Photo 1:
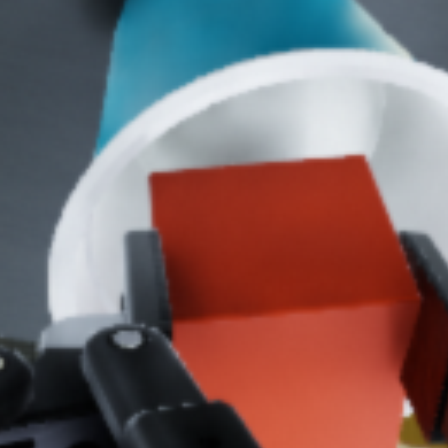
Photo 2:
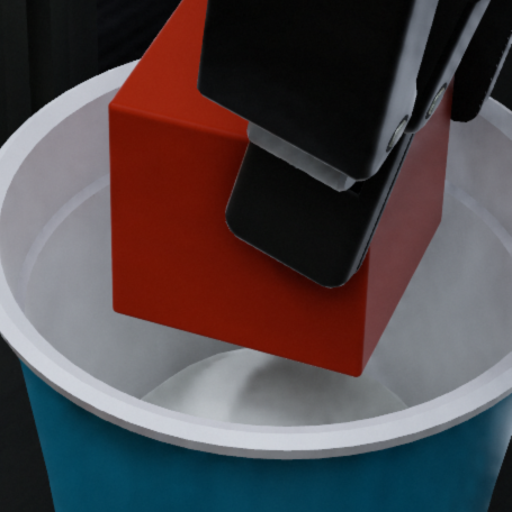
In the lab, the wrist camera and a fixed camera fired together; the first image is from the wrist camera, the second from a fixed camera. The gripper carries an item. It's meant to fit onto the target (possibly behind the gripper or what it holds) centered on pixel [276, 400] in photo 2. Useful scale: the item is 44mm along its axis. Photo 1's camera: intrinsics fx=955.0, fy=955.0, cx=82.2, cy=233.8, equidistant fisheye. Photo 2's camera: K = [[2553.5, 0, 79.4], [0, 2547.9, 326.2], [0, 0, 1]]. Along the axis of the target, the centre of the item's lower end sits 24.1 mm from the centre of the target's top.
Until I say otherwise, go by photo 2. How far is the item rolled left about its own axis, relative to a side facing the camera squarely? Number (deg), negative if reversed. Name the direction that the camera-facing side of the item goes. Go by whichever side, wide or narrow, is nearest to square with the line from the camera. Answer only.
+19
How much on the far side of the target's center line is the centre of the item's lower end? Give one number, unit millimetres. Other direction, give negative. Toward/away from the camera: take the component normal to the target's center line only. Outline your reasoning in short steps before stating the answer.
Photo 2: leading end at (279,266), target at (276,400)
Photo 1: leading end at (259,247), target at (275,169)
Let g be the gap along the axis, d the offset away from photo 2's camera, and s the offset to the right in photo 2
s ≈ -0.3 mm
In photo 2 it looks 22.9 mm out along the axis: 0.71 g + 0.71 d = 22.9
In photo 1 it looks -8.2 mm across the axis (right is positive): -1.0 d - 0.08 s = -8.2
Solving: g = 24.0 mm, d = 8.2 mm
Final answer: +8.2
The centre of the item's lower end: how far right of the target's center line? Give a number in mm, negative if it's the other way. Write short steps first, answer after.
Leading end at (279,266), target at (276,400)
Gap along the axis ≈ 24.1 mm
Pushed straight on, it lands at (275,367)
Its miss has a component of 1.6 px left
Scale that way ≈ 5.71 px/mm
Offset = 1.6 / 5.71 = 0.3 mm
Final answer: -0.3
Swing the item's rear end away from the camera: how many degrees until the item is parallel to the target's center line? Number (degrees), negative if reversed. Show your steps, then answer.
If it were straight, the item would be seen about 48° from end-on
It's seen about 50° from end-on
Its rear end leans 50 - 48 = 2° farther from the camera, so its leading end points closer to the camera
Final answer: -2
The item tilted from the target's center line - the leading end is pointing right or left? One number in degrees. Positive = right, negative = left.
0
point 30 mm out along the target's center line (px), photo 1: (300,249)
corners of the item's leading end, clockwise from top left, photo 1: (147,170), (365,151), (354,313), (162,331)
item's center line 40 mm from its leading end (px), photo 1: (286,386)
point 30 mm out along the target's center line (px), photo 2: (281,273)
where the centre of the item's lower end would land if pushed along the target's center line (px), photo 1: (242,183)
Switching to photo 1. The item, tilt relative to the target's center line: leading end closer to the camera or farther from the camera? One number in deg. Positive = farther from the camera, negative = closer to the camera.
0
